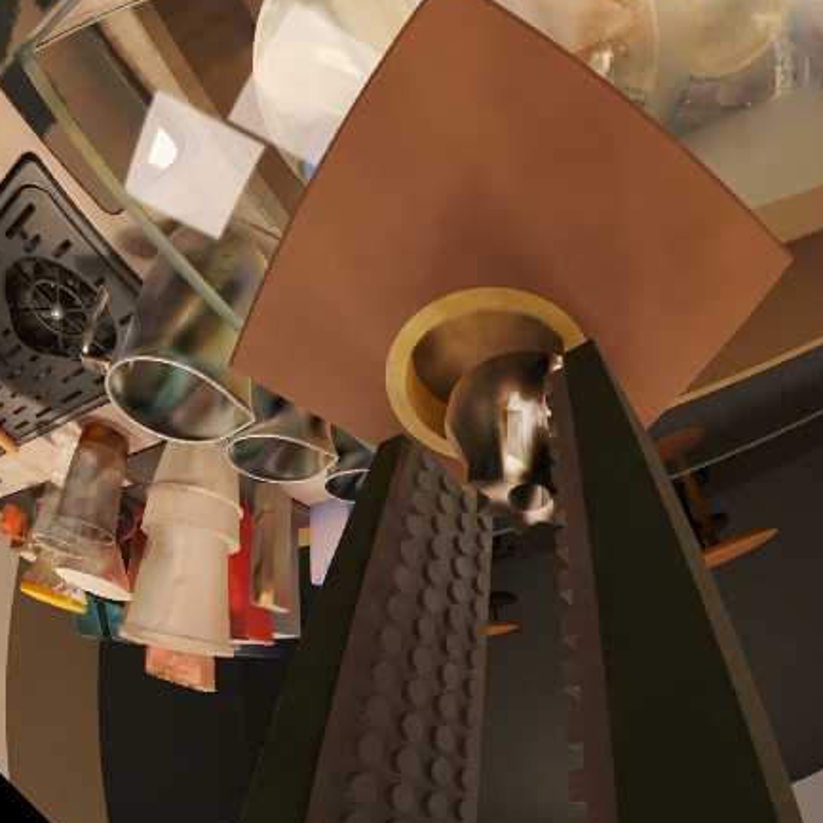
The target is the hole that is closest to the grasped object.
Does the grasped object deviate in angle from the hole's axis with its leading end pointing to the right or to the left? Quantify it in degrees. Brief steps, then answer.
Leading end at (526, 419)
10 mm back along its center line: (527, 459)
If it were straight, that would be at (533, 459)
The difference has a component of 6.2 px to the left
At about 6.56 px/mm, that's 6.2 / 6.56 = 0.9 mm
Its tail end leans asin(0.9 / 10) = 5° that way, so its leading end points to the right
Final answer: 5° right

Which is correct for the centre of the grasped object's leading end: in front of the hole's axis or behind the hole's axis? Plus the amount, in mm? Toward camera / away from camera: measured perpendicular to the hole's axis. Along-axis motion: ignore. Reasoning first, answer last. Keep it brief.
Leading end at (526, 419), hole at (490, 385)
Gap along the axis ≈ 4.2 mm
Pushed straight in, it lands at (524, 405)
Its miss has a component of 24.0 px away from the viewer
Scale that way ≈ 4.67 px/mm
Offset = 24.0 / 4.67 = 5.1 mm
Final answer: 5.1 mm behind

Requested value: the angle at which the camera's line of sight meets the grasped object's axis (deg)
38

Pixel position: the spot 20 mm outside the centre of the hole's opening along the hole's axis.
(496, 466)

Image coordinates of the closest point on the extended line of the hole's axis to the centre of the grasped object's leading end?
(491, 399)
